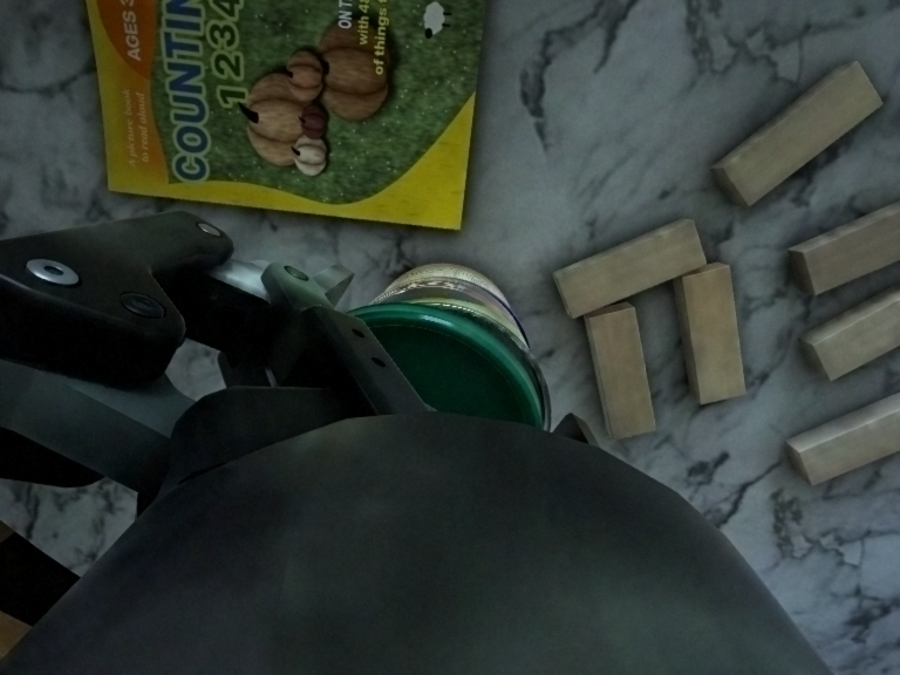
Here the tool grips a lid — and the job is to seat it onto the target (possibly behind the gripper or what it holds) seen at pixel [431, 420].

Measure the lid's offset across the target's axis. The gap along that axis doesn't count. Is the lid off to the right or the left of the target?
It's off to the left.
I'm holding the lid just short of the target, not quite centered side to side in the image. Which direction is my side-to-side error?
Leftward.
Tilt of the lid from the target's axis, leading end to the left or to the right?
Right
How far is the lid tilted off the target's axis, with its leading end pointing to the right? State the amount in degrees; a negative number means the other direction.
4
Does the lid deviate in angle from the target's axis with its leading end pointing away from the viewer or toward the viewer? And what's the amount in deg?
11° toward
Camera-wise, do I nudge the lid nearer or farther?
farther
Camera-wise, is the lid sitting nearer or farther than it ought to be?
nearer
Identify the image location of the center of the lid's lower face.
[409, 424]
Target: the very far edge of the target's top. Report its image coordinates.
[411, 522]
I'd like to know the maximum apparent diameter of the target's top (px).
239
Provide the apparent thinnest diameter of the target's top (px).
218
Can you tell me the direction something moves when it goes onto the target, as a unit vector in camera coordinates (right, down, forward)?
[0.03, -0.27, 0.96]
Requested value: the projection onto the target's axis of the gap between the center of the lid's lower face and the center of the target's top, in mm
12.3
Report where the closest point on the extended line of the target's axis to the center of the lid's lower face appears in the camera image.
[429, 435]
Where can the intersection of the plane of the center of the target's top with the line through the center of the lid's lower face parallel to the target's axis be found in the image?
[412, 409]
